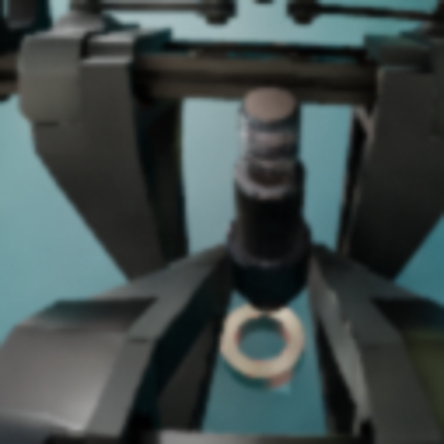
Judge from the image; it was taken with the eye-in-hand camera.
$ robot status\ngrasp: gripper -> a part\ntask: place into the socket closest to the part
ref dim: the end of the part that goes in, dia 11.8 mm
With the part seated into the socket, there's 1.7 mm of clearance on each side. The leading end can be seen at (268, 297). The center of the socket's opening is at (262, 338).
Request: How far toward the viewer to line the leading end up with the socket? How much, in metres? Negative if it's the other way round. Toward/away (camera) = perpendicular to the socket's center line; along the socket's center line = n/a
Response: 0.0021

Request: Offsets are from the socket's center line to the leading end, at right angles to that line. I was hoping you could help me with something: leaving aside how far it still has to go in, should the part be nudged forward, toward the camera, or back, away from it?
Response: forward
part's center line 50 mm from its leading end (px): (268, 165)
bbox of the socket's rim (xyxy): [235, 315, 288, 362]
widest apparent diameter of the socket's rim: 53 px
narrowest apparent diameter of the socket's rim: 47 px
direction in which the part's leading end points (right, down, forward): [-0.04, 0.66, 0.75]
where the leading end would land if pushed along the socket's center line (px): (269, 331)
